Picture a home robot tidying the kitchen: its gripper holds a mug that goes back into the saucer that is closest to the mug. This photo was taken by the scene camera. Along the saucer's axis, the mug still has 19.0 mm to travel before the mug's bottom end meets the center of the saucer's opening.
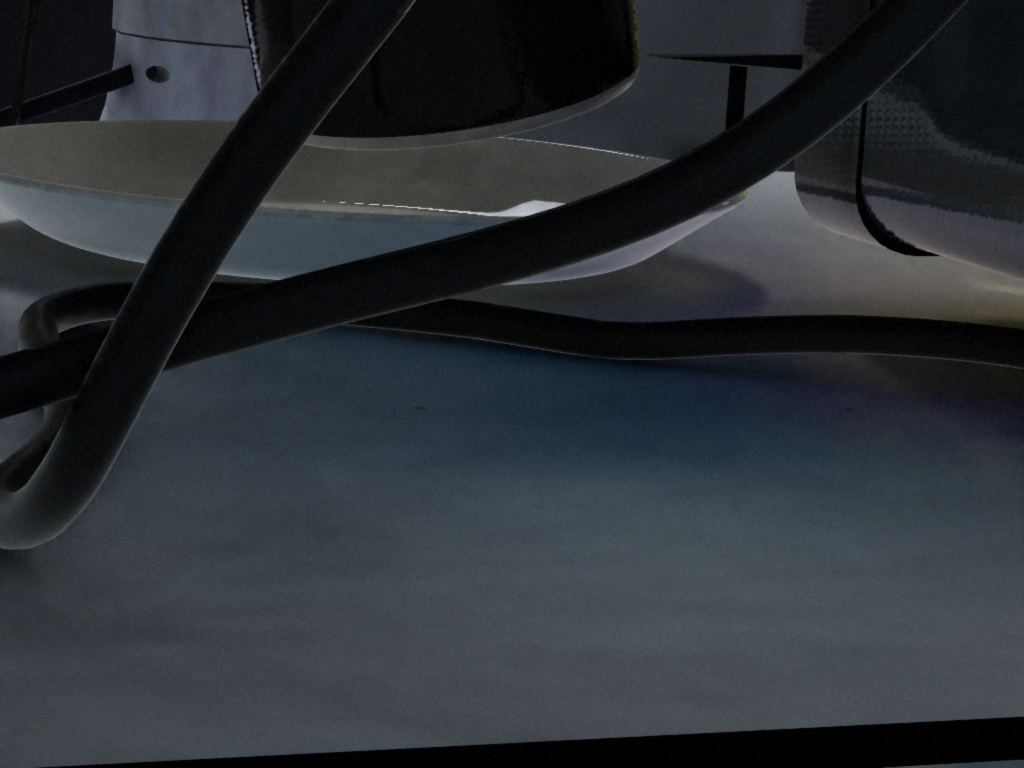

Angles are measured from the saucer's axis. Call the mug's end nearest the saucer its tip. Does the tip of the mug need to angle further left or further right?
Further left
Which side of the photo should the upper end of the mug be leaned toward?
The right.
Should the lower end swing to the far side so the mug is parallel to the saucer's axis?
No
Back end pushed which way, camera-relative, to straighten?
Away from the camera.
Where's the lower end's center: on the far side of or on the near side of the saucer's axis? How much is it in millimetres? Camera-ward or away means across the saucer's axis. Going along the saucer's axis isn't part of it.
Near side, 26 mm
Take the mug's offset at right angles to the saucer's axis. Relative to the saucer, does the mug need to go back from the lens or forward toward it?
Back from the lens, 26 mm.
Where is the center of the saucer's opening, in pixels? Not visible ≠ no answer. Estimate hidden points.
[344, 163]
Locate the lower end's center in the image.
[451, 97]
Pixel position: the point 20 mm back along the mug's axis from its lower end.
[439, 10]
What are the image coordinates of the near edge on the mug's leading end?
[458, 146]
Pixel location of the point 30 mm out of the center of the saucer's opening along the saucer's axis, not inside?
[350, 34]
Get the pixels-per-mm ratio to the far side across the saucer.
0.5
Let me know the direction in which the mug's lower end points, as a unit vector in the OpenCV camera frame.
[0.13, 0.93, 0.34]
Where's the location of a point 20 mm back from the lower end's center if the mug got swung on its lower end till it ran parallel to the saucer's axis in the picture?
[456, 8]
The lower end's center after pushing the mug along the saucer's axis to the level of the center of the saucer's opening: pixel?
[446, 180]
